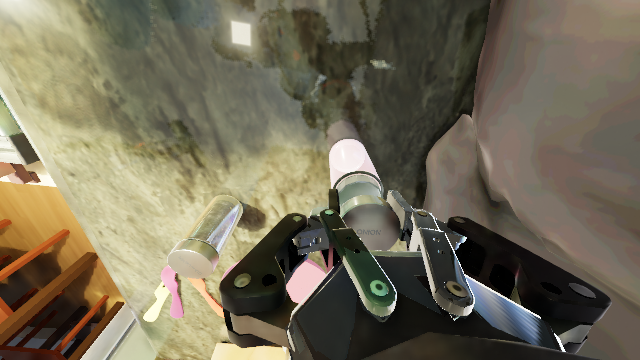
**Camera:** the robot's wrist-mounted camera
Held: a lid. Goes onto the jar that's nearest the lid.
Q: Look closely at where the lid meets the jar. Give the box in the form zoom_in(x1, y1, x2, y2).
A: zoom_in(280, 120, 410, 250)
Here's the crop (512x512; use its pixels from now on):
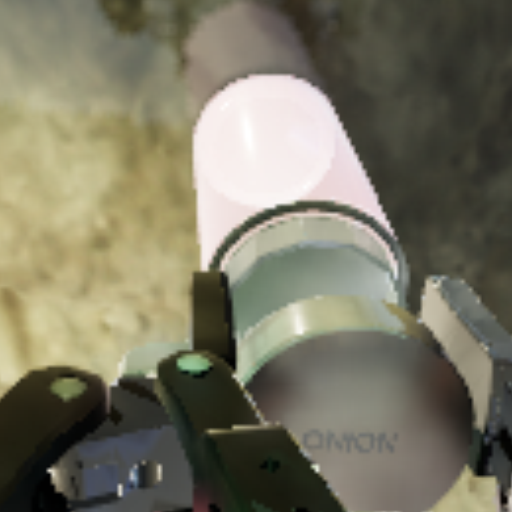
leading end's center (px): (334, 400)
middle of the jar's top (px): (312, 319)
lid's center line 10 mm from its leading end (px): (345, 431)
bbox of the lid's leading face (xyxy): [217, 293, 452, 496]
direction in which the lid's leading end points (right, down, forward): [0.01, -0.35, 0.94]
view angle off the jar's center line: 37.2 degrees
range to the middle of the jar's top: 16.9 cm
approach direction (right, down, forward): [0.01, -0.50, 0.86]
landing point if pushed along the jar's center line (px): (318, 338)
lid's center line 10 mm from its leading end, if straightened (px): (344, 438)

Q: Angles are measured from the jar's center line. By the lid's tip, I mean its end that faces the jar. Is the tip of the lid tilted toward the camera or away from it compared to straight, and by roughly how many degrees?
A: Away from the camera, 9.2°

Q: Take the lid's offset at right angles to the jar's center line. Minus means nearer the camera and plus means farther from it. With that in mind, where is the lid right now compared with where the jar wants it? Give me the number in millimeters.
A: +5.2 mm

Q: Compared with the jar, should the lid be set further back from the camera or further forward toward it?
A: Further forward
